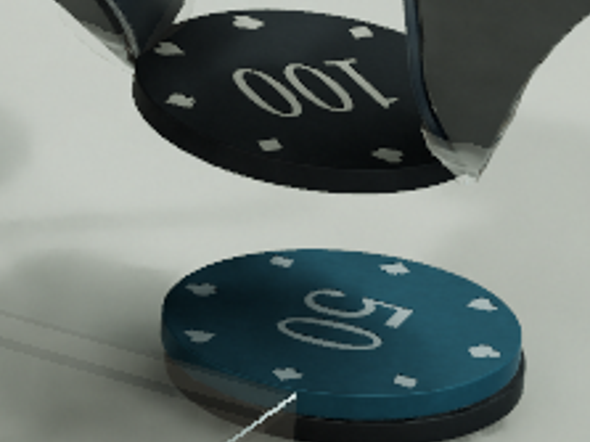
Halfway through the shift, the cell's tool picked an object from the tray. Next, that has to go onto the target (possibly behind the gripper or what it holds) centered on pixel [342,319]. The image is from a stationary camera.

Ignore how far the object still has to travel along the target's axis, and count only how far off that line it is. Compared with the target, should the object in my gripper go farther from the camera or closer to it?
It should go closer to the camera.
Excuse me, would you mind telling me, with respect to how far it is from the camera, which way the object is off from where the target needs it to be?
Too far from the camera
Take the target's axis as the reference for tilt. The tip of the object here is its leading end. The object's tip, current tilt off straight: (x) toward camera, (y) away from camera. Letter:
y
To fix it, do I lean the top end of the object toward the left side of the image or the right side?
Left side
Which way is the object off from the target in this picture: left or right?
left
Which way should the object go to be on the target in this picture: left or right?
right
